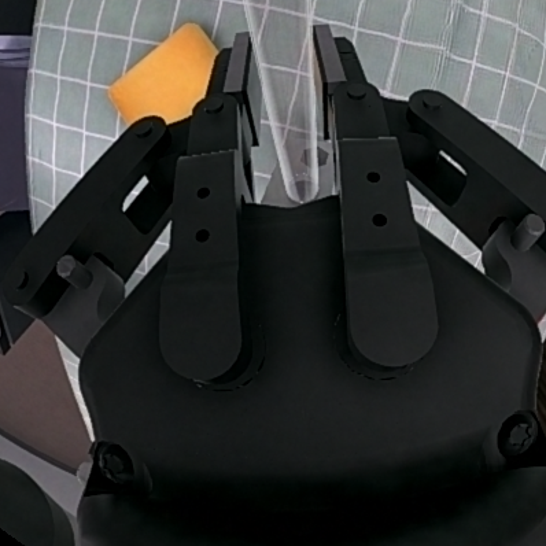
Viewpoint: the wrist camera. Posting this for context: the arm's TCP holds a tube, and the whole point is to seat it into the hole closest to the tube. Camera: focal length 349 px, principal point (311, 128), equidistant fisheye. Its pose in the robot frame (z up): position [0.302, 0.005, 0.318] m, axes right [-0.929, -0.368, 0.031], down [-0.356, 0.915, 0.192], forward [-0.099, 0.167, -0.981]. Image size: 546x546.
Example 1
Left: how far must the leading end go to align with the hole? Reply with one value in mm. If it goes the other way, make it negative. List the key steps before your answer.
Leading end at (302, 187), hole at (303, 193)
Gap along the axis ≈ 8.2 mm
Pushed straight in, it lands at (303, 195)
Its miss has a component of 0.1 px right
Scale that way ≈ 1.58 px/mm
Offset = 0.1 / 1.58 = 0.1 mm
Answer: 0.1
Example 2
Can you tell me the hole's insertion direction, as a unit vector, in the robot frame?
[-0.38, 0.74, -0.55]
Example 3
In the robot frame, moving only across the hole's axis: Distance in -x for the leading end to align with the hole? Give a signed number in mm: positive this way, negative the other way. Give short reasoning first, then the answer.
Move right ≈ -0.1 mm, along [-0.87, -0.49, -0.05]
Move away from the camera ≈ 1.7 mm, along [0.30, -0.46, -0.83]
x: -0.1 × -0.87 + 1.7 × 0.3 = 0.6 mm
Answer: -0.6
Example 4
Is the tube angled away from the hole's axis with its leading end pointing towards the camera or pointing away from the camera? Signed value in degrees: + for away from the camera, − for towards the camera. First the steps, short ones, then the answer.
If it were straight, the tube would be seen about 36° from end-on
It's seen about 23° from end-on
Its tail end leans 36 - 23 = 13° towards the camera, so its leading end points away from the camera
Answer: 13
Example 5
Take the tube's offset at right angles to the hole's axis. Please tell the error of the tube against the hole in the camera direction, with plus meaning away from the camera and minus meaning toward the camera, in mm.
-1.7 mm
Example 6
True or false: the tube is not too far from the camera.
True
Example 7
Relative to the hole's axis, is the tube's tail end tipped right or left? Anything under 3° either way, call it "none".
none
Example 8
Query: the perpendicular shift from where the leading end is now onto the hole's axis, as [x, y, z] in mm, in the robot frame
[0.6, -0.8, -1.4]
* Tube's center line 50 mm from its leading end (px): (296, 147)
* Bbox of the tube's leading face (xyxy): [286, 173, 318, 202]
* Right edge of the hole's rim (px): (319, 190)
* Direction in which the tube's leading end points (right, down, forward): [0.03, 0.54, 0.84]
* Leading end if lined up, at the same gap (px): (301, 185)
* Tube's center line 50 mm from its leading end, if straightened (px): (293, 130)
